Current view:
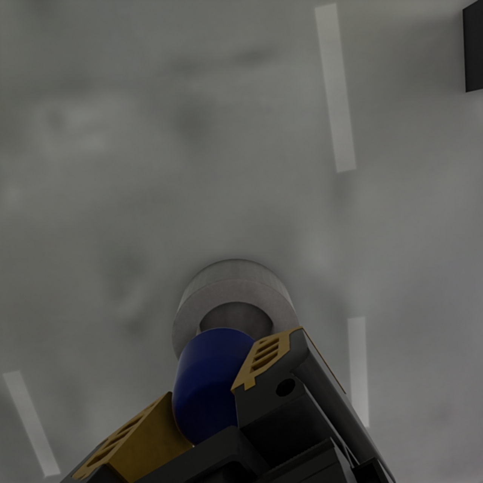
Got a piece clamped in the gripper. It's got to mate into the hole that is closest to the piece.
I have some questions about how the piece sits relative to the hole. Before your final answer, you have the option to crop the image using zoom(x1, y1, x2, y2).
zoom(120, 260, 290, 430)
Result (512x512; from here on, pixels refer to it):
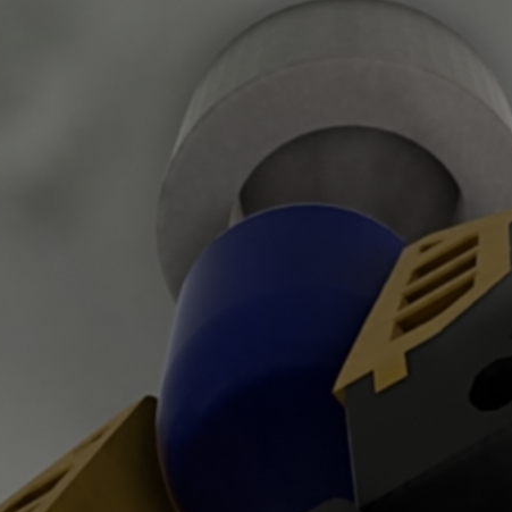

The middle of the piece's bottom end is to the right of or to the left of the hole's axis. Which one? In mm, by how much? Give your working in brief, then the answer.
Leading end at (307, 314), hole at (350, 236)
Gap along the axis ≈ 16.7 mm
Pushed straight in, it lands at (310, 261)
Its miss has a component of 39.5 px to the left
Scale that way ≈ 5.41 px/mm
Offset = 39.5 / 5.41 = 7.3 mm
=> Left, 7.3 mm

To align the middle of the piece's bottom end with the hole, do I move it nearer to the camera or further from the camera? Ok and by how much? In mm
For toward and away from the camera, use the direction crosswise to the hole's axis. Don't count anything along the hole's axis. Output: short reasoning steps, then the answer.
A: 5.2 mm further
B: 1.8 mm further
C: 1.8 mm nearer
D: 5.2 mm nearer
Leading end at (307, 314), hole at (350, 236)
Gap along the axis ≈ 16.7 mm
Pushed straight in, it lands at (310, 261)
Its miss has a component of 25.2 px further from the camera
Scale that way ≈ 4.84 px/mm
Offset = 25.2 / 4.84 = 5.2 mm
=> D

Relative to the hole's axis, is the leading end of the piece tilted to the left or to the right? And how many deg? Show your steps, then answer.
Leading end at (307, 314)
30 mm back along its center line: (307, 435)
If it were straight, that would be at (301, 436)
The difference has a component of 5.9 px to the right
At about 6.97 px/mm, that's 5.9 / 6.97 = 0.8 mm
Its tail end leans asin(0.8 / 30) = 2° that way, so its leading end points to the left
=> Left, 2°
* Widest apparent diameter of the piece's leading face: 254 px
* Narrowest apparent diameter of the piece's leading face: 222 px
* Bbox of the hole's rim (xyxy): [229, 125, 470, 341]
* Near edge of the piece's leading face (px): (309, 198)
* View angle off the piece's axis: 33°
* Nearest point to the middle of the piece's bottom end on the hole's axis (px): (351, 287)
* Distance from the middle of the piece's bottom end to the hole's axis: 9.0 mm
